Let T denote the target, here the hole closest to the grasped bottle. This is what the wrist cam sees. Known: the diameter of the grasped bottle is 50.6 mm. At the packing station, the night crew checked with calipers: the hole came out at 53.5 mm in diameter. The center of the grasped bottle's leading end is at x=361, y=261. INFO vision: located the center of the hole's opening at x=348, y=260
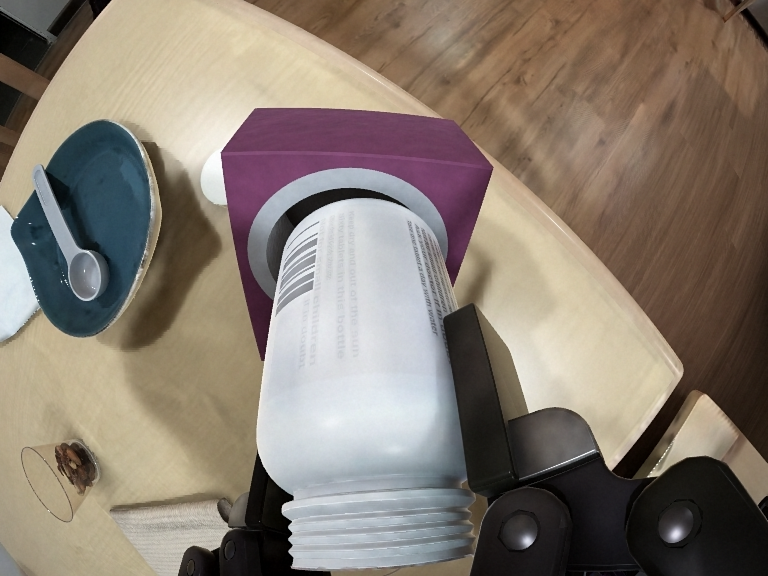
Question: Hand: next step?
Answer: Shift the grasped bottle 4.3 mm left. Then slide it straight in.
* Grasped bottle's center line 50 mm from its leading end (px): x=370, y=404
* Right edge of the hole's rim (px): x=429, y=255
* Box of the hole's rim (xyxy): [266, 188, 429, 314]
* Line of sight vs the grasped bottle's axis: 41°
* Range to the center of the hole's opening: 11.3 cm
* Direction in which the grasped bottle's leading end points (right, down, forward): [-0.08, -0.71, 0.69]

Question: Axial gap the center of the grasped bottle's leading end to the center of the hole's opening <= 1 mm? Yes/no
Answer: Yes
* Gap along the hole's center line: 0.6 mm
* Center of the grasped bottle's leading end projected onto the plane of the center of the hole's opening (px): x=361, y=260
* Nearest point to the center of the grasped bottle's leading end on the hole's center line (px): x=348, y=261
